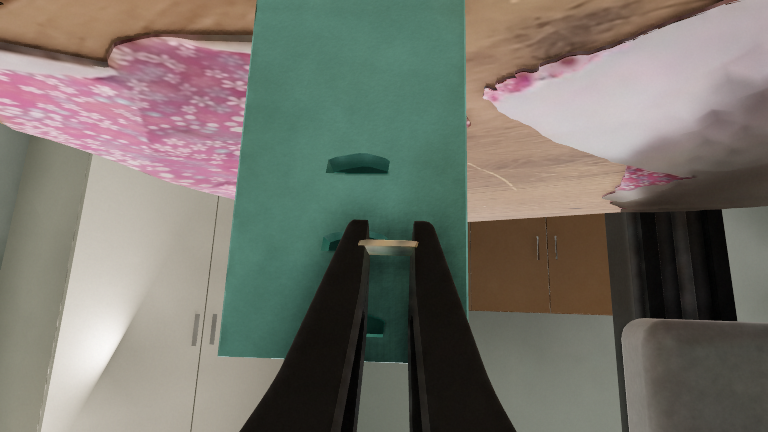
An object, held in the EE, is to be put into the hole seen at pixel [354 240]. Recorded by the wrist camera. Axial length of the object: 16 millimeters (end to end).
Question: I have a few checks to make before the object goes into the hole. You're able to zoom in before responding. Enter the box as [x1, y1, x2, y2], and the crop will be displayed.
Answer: [310, 110, 530, 330]
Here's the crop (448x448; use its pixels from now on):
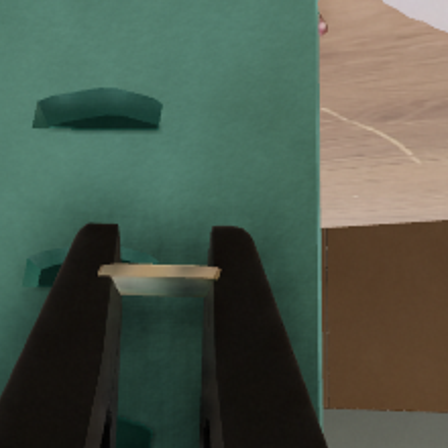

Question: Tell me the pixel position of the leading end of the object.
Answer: (160, 290)

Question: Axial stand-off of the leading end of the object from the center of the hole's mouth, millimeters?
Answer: Unclear from nearly end-on: roughly 5 to 16 mm. A side view would help.

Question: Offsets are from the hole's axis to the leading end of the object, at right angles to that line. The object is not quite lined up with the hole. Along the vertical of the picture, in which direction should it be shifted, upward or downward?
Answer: Upward

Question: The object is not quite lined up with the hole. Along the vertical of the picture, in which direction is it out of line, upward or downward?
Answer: Downward

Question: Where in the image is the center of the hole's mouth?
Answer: (90, 265)

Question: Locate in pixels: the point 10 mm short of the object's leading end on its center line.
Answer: (159, 278)

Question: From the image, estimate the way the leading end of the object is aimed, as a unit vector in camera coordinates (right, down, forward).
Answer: [0.02, 0.19, 0.98]

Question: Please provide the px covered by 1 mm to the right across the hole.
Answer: 9.1

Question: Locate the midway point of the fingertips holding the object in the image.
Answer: (164, 256)

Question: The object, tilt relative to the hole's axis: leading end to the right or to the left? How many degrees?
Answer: 0 degrees
